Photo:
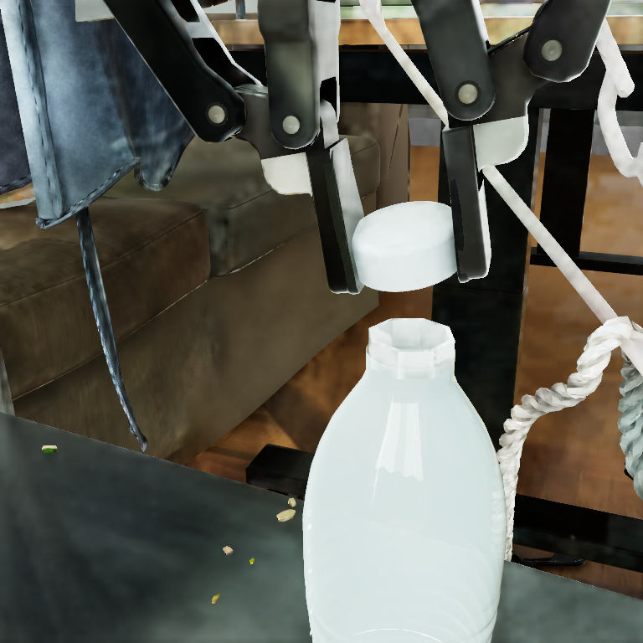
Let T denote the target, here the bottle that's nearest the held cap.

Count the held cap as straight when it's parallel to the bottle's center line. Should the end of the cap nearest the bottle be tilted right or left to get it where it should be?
left
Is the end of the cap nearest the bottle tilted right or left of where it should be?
right
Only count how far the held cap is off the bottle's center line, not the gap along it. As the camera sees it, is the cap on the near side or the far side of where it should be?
the near side
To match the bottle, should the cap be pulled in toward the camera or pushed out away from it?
Pushed out
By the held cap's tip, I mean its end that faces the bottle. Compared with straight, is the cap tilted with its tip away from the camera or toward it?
It's tilted with its tip away from the camera.
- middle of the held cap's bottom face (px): [410, 263]
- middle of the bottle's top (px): [410, 333]
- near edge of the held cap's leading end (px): [411, 291]
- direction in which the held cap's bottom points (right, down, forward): [0.22, 0.83, 0.51]
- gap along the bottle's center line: 21.2 mm
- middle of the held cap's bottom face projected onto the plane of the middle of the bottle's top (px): [408, 335]
